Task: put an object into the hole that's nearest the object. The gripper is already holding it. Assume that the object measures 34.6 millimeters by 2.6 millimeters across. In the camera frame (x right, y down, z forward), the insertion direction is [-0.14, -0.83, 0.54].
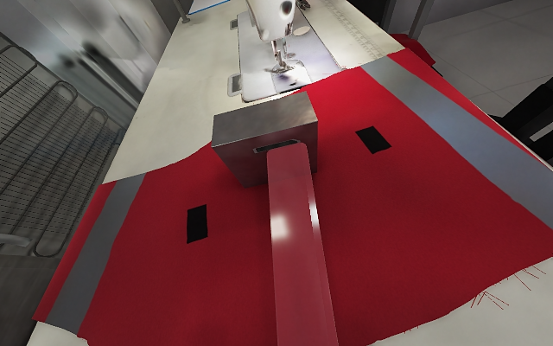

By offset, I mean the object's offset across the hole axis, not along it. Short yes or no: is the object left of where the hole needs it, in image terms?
No
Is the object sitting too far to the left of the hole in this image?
No
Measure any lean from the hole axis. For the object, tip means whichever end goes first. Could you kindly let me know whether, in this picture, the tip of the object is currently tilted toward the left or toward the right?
The tip is tilted toward the right.
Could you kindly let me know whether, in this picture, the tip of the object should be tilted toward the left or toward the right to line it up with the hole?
The tip should be tilted toward the left.
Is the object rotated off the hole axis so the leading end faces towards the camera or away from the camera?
towards
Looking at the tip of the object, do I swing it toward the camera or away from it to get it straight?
Away
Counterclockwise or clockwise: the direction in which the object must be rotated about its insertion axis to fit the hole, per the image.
clockwise
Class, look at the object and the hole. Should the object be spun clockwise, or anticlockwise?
clockwise
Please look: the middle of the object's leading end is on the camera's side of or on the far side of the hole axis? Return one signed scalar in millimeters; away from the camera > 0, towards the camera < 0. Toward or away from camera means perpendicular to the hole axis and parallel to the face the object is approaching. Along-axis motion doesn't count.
-4.6
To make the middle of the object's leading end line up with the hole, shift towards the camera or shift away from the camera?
away
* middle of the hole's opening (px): (276, 145)
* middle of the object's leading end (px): (285, 146)
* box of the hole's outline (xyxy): [255, 140, 297, 152]
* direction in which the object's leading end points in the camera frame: [-0.07, -0.93, 0.37]
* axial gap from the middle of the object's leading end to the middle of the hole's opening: 7.2 mm
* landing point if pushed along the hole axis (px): (284, 140)
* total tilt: 11°
